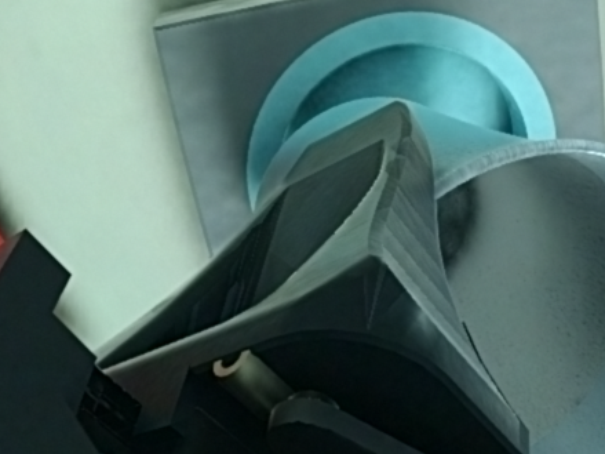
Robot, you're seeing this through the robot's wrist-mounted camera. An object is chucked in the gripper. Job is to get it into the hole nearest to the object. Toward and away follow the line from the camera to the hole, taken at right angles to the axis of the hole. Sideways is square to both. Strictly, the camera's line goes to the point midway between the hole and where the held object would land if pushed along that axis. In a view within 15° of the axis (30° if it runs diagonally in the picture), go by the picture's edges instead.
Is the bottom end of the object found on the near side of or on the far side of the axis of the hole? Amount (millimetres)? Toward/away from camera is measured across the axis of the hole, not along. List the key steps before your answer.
Leading end at [366, 212], hole at [407, 169]
Gap along the axis ≈ 7.4 mm
Pushed straight in, it lands at [362, 201]
Its miss has a component of 8.4 px to the far side
Scale that way ≈ 3.55 px/mm
Offset = 8.4 / 3.55 = 2.4 mm
Answer: far side, 2.4 mm
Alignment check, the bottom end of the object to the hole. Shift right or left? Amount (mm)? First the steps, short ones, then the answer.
Leading end at [366, 212], hole at [407, 169]
Gap along the axis ≈ 7.4 mm
Pushed straight in, it lands at [362, 201]
Its miss has a component of 54.5 px left
Scale that way ≈ 3.9 px/mm
Offset = 54.5 / 3.9 = 14.0 mm
Answer: right, 14.0 mm
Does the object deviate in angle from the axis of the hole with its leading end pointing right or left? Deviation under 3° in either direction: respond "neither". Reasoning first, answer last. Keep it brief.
Leading end at [366, 212]
50 mm back along its center line: [456, 296]
If it were straight, that would be at [409, 318]
The difference has a component of 52.1 px right
At about 5.13 px/mm, that's 52.1 / 5.13 = 10.2 mm
Its back end leans asin(10.2 / 50) = 12° that way, so its leading end points left
Answer: left
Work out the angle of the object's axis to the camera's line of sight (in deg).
29°
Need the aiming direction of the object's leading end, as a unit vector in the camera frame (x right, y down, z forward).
[-0.43, -0.25, 0.87]
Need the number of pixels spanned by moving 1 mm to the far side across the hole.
3.6
